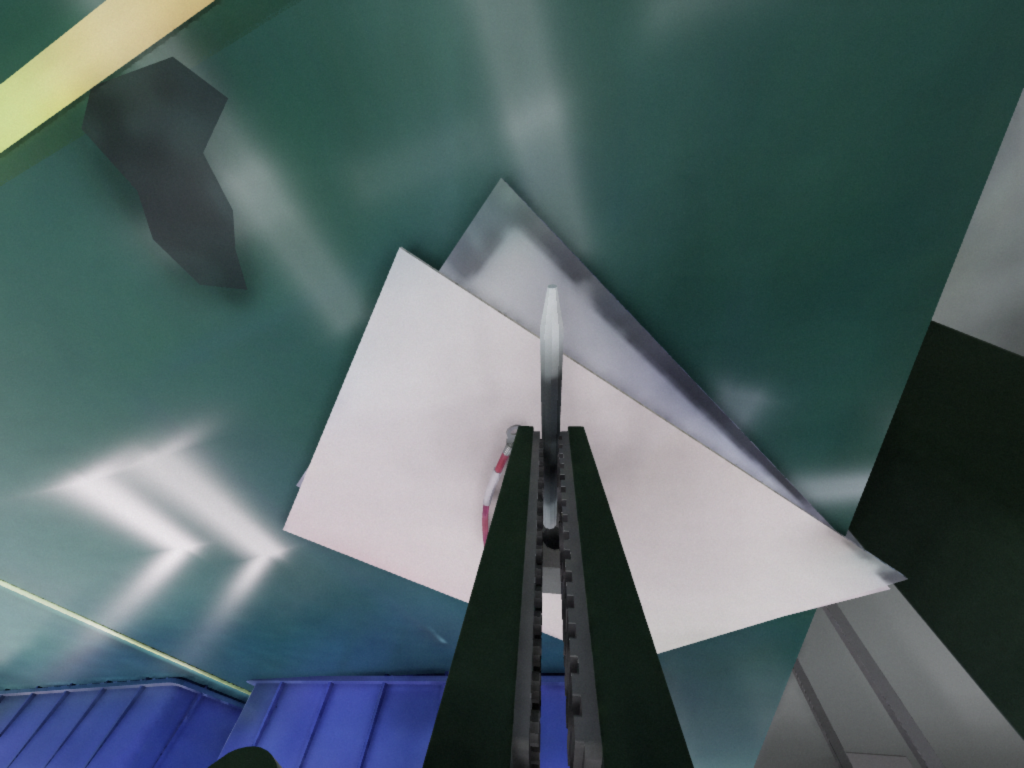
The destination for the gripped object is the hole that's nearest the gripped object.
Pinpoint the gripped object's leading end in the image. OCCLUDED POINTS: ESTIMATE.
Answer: [549, 523]
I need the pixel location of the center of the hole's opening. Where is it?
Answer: [554, 537]
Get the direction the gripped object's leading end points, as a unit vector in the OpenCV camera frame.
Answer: [0.07, 0.76, 0.65]
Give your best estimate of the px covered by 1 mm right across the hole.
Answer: 2.2
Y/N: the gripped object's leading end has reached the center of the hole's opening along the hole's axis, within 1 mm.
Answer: no
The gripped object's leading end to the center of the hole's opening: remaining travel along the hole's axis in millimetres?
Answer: 20.6 mm
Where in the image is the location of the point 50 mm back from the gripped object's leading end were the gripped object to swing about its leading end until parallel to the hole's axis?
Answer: [553, 432]
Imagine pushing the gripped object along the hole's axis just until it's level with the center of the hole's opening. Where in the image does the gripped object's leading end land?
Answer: [548, 551]
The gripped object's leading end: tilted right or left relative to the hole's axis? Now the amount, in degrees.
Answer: right, 1 degree
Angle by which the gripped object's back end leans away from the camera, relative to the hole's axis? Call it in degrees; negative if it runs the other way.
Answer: -7
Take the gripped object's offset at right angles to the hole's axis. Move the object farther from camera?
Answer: Yes
